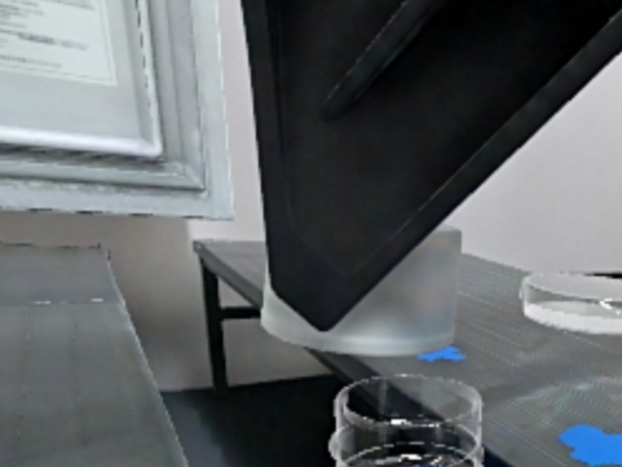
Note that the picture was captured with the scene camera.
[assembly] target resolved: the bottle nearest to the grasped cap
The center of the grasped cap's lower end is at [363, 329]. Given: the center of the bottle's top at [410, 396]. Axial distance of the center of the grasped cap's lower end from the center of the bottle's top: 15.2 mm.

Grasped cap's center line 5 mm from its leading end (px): [364, 308]
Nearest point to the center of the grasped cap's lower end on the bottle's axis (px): [411, 334]
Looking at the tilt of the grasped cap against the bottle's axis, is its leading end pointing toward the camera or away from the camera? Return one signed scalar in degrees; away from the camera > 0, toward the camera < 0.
0
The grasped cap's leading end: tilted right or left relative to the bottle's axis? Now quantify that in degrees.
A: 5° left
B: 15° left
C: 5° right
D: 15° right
A
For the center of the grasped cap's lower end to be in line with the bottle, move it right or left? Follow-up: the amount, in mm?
Right, 10.5 mm
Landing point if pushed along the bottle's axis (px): [363, 392]
